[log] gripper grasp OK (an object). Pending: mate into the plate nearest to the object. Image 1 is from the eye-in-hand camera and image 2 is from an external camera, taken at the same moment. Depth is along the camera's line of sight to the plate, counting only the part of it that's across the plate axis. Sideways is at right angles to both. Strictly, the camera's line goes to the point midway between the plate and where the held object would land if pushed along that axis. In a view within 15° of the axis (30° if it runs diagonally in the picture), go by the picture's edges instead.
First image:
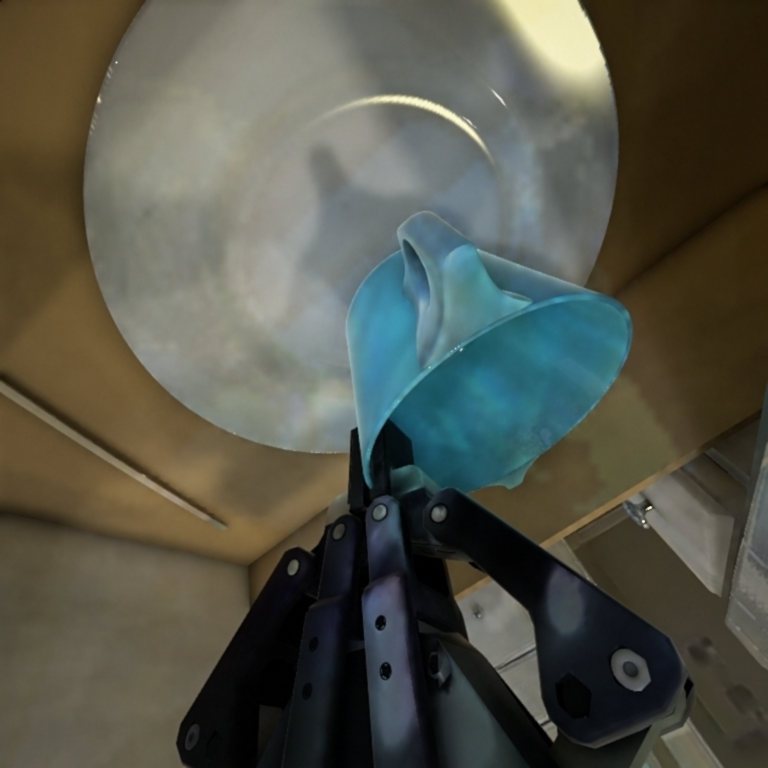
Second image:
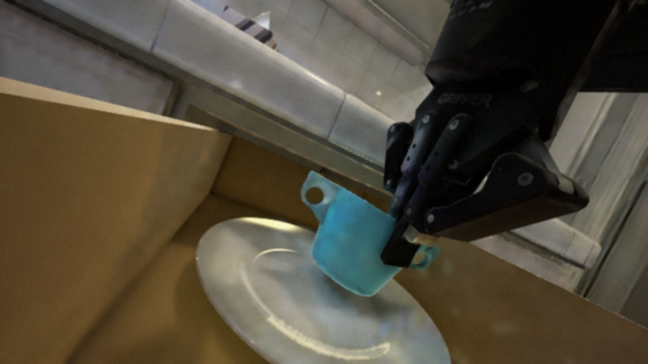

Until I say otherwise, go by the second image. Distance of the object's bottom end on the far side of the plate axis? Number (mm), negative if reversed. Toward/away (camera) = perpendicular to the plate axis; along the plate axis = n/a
7

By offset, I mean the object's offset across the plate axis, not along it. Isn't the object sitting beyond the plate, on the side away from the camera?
Yes

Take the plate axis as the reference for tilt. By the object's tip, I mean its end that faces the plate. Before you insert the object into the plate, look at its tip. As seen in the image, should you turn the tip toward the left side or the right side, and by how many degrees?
The right side, 7 degrees

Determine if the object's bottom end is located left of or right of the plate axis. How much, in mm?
right, 7 mm

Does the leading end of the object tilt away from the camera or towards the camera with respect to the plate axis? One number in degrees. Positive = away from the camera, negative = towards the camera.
-5

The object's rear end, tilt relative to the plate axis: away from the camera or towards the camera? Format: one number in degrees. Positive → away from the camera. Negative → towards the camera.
5
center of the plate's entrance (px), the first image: (397, 294)
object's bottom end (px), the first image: (417, 311)
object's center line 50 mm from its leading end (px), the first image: (477, 389)
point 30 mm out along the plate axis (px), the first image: (422, 329)
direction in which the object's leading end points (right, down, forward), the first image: [-0.38, -0.68, 0.62]
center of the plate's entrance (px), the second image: (330, 275)
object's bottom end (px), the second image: (341, 271)
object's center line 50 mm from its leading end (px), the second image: (369, 224)
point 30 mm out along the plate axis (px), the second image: (343, 245)
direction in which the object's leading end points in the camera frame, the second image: [-0.52, 0.85, 0.00]
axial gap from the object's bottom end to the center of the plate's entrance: 6 mm
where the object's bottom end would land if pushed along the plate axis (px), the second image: (338, 276)
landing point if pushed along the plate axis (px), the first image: (412, 305)

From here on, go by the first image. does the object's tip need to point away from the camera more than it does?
yes
